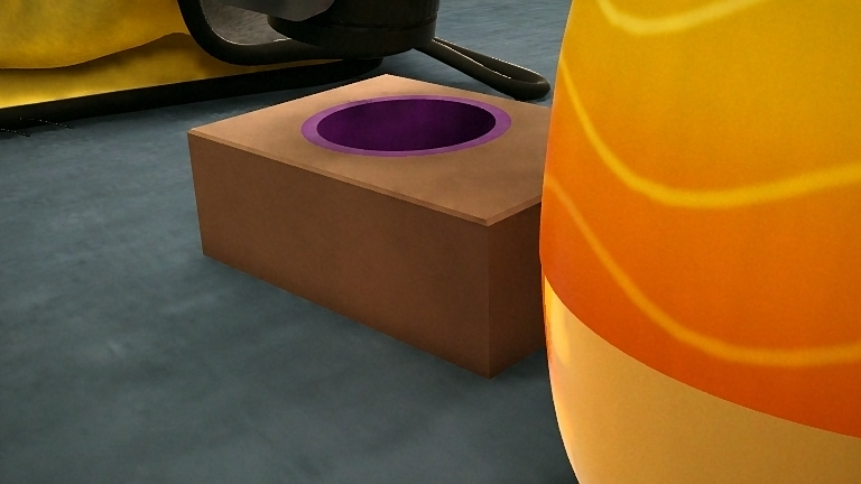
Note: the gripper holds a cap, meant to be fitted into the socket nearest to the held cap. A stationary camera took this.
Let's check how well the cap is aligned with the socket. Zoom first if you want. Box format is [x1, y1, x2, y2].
[90, 0, 540, 450]
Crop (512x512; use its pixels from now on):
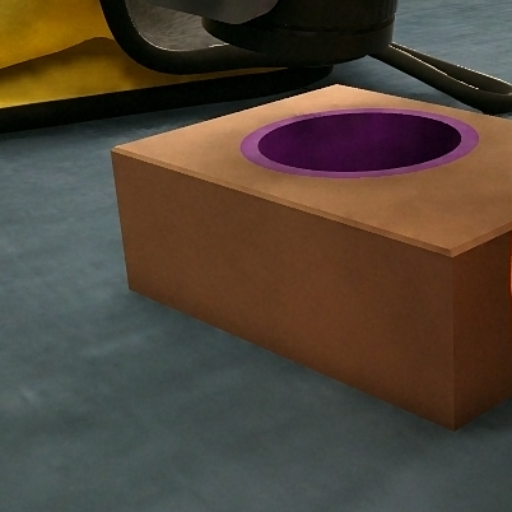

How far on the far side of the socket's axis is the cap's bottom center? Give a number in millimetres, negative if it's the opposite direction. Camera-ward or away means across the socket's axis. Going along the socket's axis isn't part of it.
5.4

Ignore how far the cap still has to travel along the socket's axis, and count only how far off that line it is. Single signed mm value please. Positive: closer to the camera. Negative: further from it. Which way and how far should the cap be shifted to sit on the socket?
5.4

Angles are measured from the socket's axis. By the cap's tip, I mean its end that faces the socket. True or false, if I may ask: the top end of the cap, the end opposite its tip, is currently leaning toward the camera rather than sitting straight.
True

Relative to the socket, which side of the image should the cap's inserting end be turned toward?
Right

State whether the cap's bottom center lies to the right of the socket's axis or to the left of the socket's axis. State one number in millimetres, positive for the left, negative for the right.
8.5

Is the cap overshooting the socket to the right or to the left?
left

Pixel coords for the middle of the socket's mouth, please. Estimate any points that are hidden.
[359, 139]

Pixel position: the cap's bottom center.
[297, 30]

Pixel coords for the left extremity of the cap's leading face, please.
[201, 21]

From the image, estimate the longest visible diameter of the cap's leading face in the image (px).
191

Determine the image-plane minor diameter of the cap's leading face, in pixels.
56

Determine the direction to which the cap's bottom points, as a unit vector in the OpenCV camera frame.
[-0.11, 0.87, 0.47]

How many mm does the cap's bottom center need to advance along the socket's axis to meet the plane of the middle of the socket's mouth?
16.1 mm

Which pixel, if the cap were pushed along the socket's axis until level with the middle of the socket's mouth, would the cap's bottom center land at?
[304, 132]

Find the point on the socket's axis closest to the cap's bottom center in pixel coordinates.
[355, 34]
